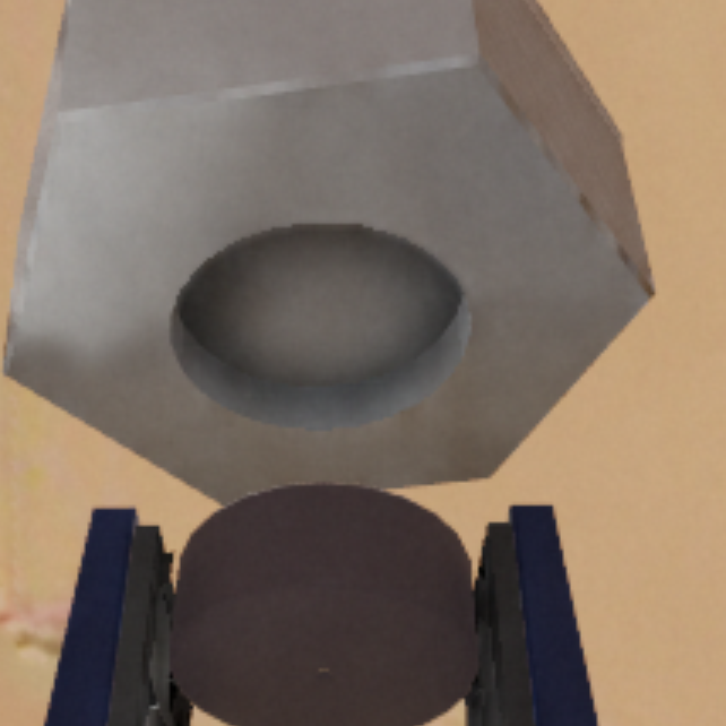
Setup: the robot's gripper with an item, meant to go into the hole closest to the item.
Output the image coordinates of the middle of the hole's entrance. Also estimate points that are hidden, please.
[321, 338]

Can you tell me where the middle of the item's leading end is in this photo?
[326, 576]

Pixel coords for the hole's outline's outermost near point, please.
[316, 222]

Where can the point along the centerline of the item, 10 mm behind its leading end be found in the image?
[324, 664]

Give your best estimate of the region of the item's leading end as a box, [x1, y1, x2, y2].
[179, 478, 472, 654]

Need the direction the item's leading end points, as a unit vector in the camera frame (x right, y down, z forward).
[-0.01, -0.83, 0.56]

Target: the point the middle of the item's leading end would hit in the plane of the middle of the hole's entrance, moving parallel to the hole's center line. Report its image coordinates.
[315, 336]

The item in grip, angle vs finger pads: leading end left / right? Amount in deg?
0 deg

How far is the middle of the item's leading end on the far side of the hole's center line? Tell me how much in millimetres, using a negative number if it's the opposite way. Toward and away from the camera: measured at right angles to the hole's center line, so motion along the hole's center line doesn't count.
-0.3

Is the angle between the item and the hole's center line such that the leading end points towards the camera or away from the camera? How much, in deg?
7 deg away

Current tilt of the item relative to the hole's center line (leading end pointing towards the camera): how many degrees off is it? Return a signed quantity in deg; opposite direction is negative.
-7
